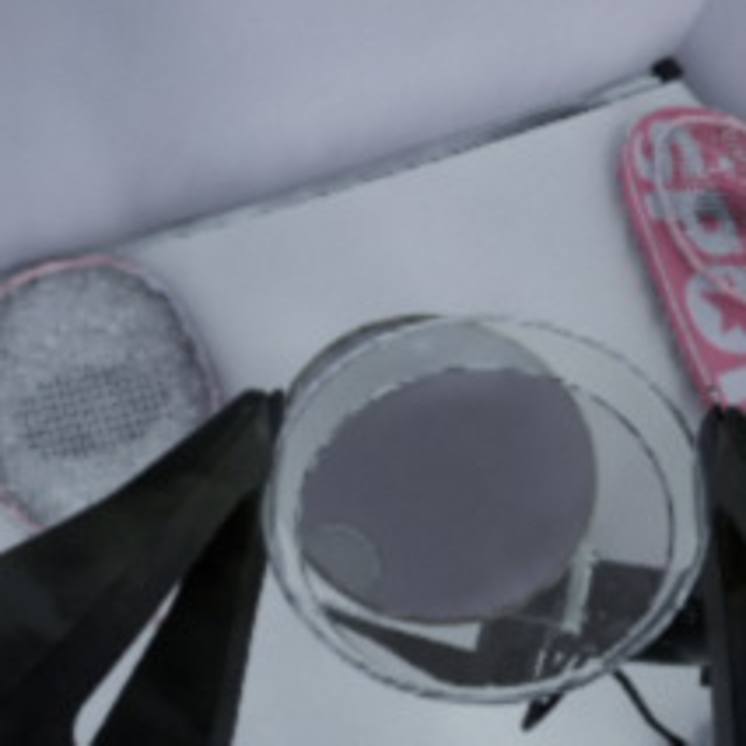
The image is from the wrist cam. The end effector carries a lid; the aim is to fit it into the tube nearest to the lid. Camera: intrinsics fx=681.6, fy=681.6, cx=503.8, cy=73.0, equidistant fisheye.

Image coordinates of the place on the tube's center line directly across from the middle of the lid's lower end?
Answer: [463, 439]

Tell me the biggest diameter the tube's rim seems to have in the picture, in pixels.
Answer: 320 px

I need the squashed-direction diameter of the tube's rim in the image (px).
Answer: 294 px

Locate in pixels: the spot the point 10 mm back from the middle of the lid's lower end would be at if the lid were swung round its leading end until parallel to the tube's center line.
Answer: [501, 508]

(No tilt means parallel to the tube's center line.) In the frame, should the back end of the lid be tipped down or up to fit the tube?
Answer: down

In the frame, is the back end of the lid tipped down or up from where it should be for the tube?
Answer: up

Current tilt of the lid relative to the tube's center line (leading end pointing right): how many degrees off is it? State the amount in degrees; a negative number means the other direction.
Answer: 14

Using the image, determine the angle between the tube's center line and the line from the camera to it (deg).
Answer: 16°

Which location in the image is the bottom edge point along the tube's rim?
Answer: [435, 619]

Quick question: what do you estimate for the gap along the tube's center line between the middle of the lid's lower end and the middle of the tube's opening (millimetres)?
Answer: 19 mm

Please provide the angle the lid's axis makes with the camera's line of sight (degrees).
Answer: 21°

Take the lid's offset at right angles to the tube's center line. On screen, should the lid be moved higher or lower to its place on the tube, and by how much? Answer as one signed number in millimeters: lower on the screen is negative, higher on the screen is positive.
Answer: +13 mm

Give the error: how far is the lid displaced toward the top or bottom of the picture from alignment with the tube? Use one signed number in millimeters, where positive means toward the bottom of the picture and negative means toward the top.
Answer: +13 mm

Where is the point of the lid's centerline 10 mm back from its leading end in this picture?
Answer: [485, 494]

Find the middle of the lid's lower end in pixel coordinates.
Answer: [484, 516]

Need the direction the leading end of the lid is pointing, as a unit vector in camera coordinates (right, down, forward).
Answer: [-0.03, 0.85, 0.53]

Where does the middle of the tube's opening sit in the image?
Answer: [440, 463]

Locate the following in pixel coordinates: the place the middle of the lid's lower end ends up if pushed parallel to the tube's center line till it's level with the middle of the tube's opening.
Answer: [458, 530]
